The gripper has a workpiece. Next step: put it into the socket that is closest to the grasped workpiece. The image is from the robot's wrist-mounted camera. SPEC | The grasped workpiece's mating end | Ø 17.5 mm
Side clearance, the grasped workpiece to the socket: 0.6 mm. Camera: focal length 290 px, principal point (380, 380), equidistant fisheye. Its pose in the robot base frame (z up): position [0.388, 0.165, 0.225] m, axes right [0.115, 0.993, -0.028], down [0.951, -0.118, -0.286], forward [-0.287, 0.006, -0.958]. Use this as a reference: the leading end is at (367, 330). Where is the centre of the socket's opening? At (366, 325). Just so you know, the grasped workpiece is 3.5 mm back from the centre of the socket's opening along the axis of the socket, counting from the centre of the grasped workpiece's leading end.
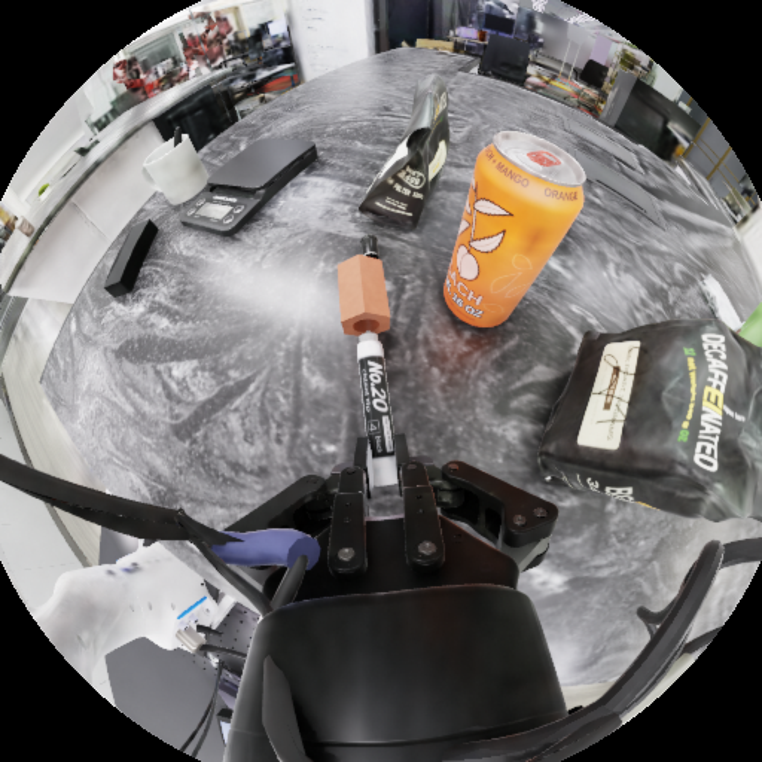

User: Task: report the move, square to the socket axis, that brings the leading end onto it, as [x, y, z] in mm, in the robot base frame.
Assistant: [0.0, -0.7, 0.8]
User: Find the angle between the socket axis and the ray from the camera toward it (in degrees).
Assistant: 62°
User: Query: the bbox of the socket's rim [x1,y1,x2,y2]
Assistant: [352, 319, 379, 331]
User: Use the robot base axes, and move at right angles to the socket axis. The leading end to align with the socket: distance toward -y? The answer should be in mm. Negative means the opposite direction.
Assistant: 0.7
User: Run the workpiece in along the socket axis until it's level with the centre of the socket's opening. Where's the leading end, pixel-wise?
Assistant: (367, 326)
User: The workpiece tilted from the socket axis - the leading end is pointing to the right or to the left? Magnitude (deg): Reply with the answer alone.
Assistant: 0°
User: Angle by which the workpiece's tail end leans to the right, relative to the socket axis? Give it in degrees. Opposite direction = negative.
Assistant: 0
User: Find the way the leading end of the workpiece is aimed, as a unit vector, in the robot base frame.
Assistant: [-1.00, -0.01, 0.07]
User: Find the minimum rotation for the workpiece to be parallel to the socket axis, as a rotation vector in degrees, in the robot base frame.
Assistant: [0, -4, 0]
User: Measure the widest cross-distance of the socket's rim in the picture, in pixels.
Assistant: 27 px
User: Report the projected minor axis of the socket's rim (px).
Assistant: 13 px
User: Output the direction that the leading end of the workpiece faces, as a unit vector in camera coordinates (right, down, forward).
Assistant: [-0.12, -0.97, 0.22]
